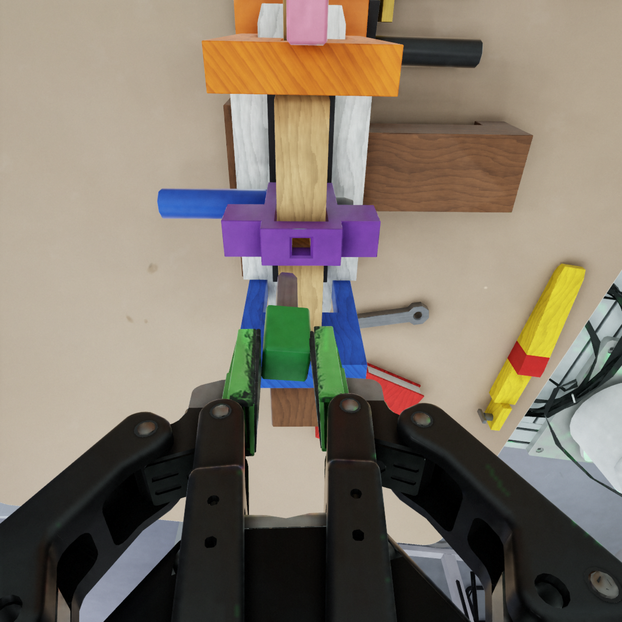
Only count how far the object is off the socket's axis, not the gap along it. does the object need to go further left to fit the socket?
no
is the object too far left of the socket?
yes
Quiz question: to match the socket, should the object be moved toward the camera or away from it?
Toward it
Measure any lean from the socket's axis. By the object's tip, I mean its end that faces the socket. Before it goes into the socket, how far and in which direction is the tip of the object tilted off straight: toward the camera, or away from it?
7° toward the camera
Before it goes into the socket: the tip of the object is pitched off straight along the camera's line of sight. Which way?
Toward the lens
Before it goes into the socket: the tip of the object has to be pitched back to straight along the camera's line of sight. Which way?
Away from the lens
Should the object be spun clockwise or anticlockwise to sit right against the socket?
anticlockwise
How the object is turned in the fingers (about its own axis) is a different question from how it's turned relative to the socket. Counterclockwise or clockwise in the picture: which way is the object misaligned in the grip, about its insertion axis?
clockwise
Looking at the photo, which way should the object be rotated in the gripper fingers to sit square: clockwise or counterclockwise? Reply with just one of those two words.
counterclockwise
